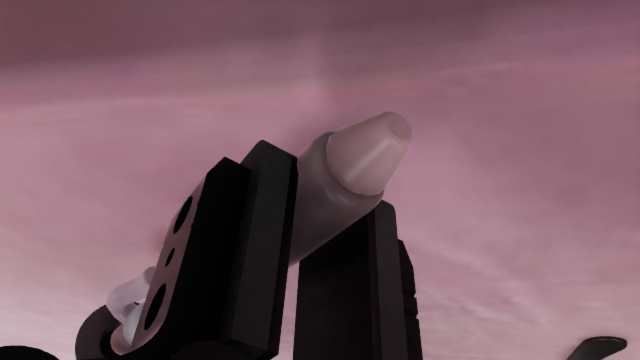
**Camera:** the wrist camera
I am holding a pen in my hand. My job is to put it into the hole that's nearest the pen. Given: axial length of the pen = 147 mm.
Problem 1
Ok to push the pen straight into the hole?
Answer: No. Tilt the pen's back end 12.1° left, pivoting on its leading end. Then slide it straight in.
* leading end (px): (125, 341)
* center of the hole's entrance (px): (121, 342)
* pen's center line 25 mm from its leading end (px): (147, 324)
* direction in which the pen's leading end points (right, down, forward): [-0.55, 0.43, 0.72]
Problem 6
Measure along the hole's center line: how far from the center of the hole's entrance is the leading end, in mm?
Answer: Unclear when looking along the axis: about 0 to 20 mm. A side view would help.
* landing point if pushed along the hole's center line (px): (124, 343)
